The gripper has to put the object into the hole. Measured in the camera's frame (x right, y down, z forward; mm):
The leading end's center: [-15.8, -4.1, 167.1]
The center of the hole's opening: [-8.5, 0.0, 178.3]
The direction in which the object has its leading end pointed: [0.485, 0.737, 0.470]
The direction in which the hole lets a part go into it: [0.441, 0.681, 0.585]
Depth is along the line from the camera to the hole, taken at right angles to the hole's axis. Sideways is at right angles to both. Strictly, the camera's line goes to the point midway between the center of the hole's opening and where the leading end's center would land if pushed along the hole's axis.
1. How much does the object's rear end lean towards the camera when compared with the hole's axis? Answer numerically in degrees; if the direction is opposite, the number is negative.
-8
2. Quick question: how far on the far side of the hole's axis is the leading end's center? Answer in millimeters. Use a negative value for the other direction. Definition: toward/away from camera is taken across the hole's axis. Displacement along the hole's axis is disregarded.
-4.5
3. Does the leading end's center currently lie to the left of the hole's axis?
yes
